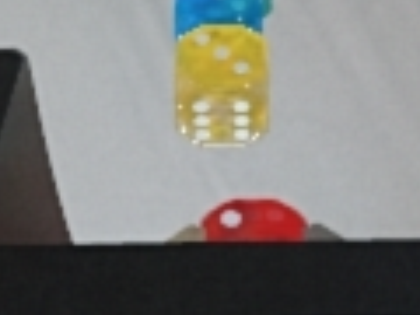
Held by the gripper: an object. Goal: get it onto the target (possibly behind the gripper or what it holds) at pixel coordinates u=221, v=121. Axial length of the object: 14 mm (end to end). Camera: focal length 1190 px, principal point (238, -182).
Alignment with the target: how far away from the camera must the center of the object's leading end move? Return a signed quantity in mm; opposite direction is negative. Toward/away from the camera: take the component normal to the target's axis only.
0

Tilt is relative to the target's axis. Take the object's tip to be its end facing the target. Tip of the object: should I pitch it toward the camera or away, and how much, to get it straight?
Toward, 4°

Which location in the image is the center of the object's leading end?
(253, 230)

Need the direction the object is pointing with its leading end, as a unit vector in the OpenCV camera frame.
[-0.01, -0.50, 0.86]

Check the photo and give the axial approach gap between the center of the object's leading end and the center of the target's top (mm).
19 mm

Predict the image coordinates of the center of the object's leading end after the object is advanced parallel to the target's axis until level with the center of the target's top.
(251, 120)

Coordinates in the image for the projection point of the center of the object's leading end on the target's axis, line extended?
(220, 231)

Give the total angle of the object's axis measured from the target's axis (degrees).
4°

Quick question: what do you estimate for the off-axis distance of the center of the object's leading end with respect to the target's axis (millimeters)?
4 mm
